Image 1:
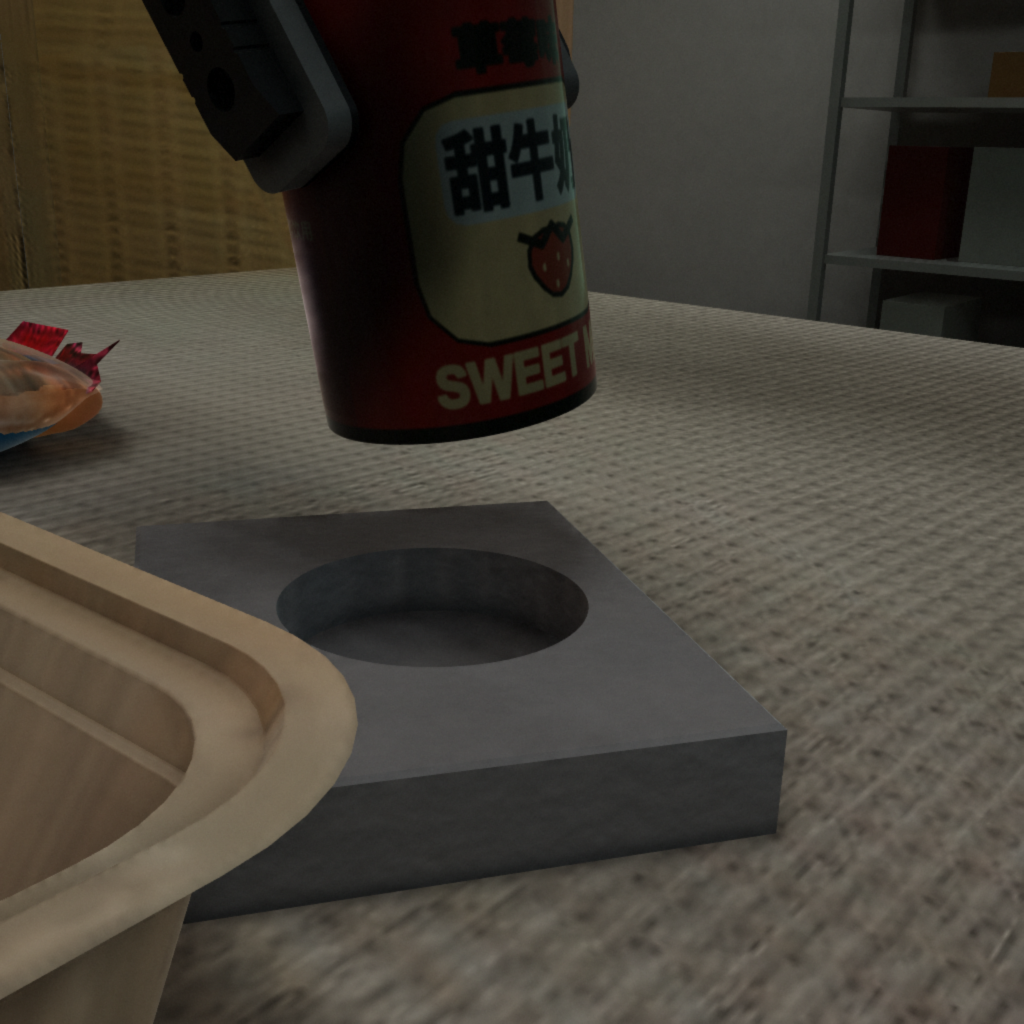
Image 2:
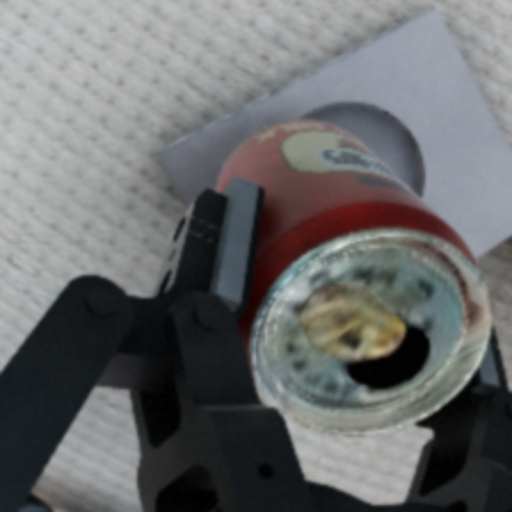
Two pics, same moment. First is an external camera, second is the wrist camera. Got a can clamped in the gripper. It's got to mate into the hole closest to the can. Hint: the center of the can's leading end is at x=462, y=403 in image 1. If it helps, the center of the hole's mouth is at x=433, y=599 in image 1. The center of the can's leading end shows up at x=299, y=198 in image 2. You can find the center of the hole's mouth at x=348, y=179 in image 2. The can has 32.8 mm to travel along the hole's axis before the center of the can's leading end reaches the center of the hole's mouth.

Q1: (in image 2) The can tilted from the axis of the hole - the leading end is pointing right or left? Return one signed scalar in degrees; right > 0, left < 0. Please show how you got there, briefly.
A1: Leading end at x=299, y=198
50 mm back along its center line: x=335, y=265
If it were straight, that would be at x=319, y=239
The difference has a component of 16.0 px right
At about 4.17 px/mm, that's 16.0 / 4.17 = 3.8 mm
Its back end leans asin(3.8 / 50) = 4° that way, so its leading end points left
Final answer: -4
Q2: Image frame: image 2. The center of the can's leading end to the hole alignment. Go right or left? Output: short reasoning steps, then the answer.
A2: Leading end at x=299, y=198, hole at x=348, y=179
Gap along the axis ≈ 32.8 mm
Pushed straight in, it lands at x=291, y=181
Its miss has a component of 57.3 px left
Scale that way ≈ 2.78 px/mm
Offset = 57.3 / 2.78 = 20.6 mm
Final answer: right
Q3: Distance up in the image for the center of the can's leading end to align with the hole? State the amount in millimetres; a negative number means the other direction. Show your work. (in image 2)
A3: Leading end at x=299, y=198, hole at x=348, y=179
Gap along the axis ≈ 32.8 mm
Pushed straight in, it lands at x=291, y=181
Its miss has a component of 0.3 px down in the image
Scale that way ≈ 2.69 px/mm
Offset = 0.3 / 2.69 = 0.1 mm
Final answer: 0.1
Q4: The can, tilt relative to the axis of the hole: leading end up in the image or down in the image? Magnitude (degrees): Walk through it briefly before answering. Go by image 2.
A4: Leading end at x=299, y=198
50 mm back along its center line: x=335, y=265
If it were straight, that would be at x=319, y=239
The difference has a component of 28.0 px down in the image
At about 3.9 px/mm, that's 28.0 / 3.9 = 7.2 mm
Its back end leans asin(7.2 / 50) = 8° that way, so its leading end points up in the image
Final answer: 8° up
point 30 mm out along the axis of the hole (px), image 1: x=434, y=442
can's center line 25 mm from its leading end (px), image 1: x=443, y=274
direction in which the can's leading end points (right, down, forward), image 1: [0.13, 0.93, 0.35]
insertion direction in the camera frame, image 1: [-0.03, 0.95, 0.31]
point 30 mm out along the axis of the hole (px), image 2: x=363, y=195
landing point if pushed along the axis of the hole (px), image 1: x=460, y=562
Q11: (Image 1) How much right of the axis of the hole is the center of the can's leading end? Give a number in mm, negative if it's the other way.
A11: 5.1
